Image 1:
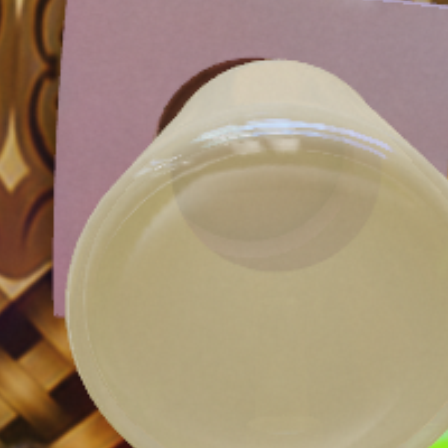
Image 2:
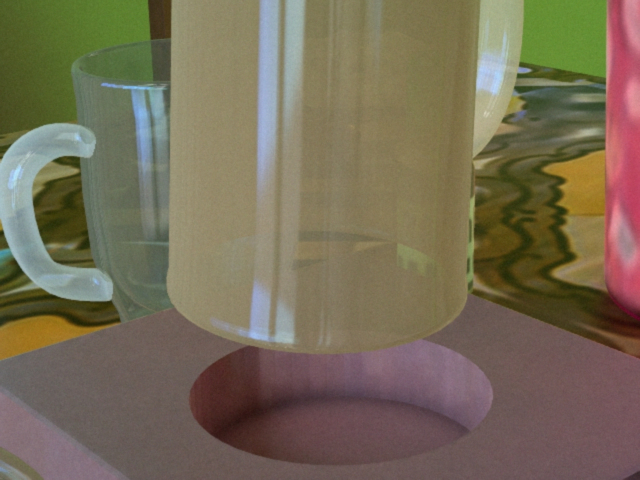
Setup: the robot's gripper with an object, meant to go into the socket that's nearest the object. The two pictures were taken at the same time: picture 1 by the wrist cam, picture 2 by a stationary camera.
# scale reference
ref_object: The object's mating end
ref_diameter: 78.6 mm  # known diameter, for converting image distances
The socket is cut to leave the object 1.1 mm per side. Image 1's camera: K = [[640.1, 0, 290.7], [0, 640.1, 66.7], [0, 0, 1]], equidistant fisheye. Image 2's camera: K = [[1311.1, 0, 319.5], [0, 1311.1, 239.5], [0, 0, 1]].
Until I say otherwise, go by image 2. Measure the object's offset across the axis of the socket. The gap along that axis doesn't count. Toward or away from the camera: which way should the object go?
Toward the camera
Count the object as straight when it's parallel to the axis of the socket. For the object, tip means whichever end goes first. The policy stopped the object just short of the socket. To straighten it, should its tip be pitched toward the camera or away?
Its tip should be pitched toward the camera.
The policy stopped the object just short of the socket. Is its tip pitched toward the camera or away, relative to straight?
Its tip is pitched away from the camera.
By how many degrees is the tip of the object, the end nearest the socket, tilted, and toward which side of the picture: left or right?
3.0° to the left
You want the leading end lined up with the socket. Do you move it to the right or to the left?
Right
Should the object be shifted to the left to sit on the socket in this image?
No
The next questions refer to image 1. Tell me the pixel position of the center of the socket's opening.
(253, 160)
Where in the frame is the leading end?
(276, 172)
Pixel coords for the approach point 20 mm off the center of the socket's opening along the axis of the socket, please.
(256, 171)
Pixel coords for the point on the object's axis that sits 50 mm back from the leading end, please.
(277, 210)
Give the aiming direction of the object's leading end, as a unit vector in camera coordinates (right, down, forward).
[-0.03, -0.05, 1.00]
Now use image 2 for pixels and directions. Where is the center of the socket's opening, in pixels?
(340, 390)
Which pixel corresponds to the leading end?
(317, 285)
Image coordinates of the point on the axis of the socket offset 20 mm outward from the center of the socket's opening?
(339, 321)
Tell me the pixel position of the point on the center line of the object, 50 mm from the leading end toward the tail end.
(322, 103)
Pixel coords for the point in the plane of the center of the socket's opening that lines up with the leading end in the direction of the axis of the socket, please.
(319, 384)
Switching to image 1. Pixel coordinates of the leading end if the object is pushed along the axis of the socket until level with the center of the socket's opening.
(269, 157)
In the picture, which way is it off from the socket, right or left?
right
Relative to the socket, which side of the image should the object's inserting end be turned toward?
Left
